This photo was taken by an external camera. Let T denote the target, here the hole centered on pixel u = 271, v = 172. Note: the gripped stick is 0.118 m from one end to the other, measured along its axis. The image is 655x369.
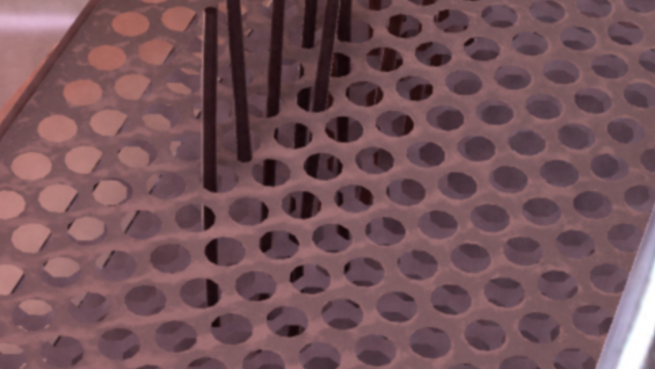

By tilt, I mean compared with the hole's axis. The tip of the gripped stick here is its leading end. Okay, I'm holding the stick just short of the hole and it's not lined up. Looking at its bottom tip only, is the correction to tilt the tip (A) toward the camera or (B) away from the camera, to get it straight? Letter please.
B

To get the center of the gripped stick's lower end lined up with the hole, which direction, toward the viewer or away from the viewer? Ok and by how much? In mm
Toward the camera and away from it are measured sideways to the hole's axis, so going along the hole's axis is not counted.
Toward, 3.7 mm
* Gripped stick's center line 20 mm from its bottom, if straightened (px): [247, 85]
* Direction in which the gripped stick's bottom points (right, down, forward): [0.03, 0.79, 0.61]
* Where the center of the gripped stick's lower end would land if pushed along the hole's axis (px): [244, 158]
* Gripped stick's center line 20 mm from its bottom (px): [239, 79]

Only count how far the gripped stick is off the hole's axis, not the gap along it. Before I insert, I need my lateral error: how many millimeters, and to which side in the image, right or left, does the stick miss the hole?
5.5 mm, left

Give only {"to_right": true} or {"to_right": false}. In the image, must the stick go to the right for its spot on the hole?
{"to_right": true}

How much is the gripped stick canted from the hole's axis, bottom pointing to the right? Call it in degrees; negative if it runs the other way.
5.0

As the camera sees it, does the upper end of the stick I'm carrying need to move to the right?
Yes
